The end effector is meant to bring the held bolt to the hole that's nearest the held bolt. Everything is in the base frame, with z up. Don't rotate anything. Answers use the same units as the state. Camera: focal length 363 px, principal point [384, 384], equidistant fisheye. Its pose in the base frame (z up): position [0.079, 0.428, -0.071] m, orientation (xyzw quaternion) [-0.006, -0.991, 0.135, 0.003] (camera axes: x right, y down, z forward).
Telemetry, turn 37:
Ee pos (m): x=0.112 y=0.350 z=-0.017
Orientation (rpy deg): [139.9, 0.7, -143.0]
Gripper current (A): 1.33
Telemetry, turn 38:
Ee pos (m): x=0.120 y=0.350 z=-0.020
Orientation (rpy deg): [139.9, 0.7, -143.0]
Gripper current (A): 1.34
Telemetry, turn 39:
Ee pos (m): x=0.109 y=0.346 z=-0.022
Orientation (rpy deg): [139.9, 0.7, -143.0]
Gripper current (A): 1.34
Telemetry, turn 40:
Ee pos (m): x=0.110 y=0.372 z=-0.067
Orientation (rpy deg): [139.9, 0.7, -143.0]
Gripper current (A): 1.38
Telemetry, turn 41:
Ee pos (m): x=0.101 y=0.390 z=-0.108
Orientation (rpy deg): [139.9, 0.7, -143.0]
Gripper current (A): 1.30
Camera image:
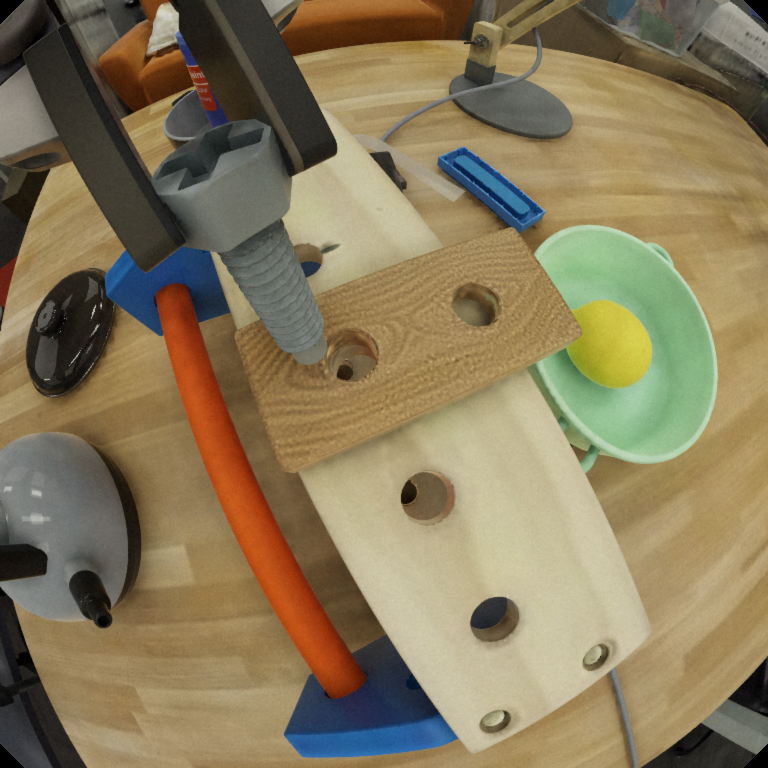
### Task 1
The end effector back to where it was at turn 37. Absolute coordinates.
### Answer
x=0.112 y=0.350 z=-0.017
